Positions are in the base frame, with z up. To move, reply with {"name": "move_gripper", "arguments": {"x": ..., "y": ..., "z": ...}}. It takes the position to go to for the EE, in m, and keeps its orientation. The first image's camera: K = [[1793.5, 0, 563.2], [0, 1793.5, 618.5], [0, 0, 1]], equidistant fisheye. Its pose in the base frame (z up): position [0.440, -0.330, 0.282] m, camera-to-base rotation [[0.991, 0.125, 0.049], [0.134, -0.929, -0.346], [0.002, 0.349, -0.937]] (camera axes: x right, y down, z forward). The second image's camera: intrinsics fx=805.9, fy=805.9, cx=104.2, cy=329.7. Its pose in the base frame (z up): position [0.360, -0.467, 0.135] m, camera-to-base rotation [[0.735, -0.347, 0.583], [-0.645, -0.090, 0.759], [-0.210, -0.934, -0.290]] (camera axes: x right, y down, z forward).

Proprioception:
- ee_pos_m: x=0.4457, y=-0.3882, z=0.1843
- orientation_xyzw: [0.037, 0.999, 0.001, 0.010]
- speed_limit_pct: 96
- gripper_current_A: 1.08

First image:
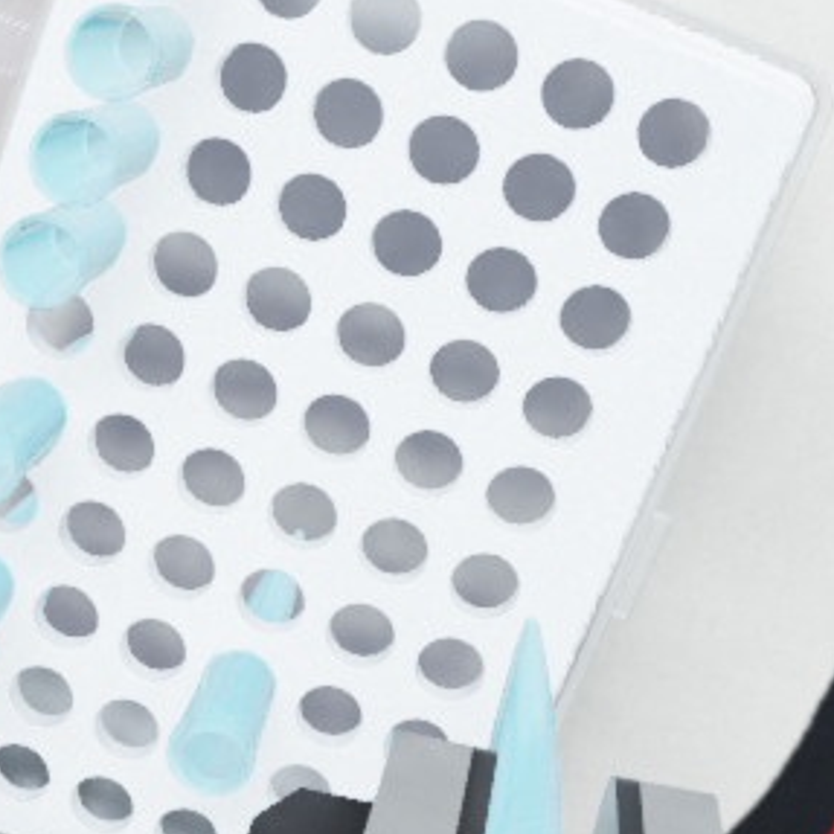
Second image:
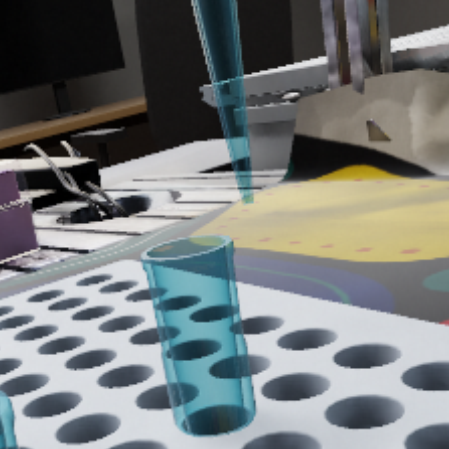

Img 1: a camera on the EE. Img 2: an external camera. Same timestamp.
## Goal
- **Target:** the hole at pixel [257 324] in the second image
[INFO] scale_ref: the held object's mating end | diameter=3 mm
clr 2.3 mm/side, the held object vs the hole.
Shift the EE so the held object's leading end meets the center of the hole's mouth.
{"name": "move_gripper", "arguments": {"x": 0.4406, "y": -0.3906, "z": 0.1683}}
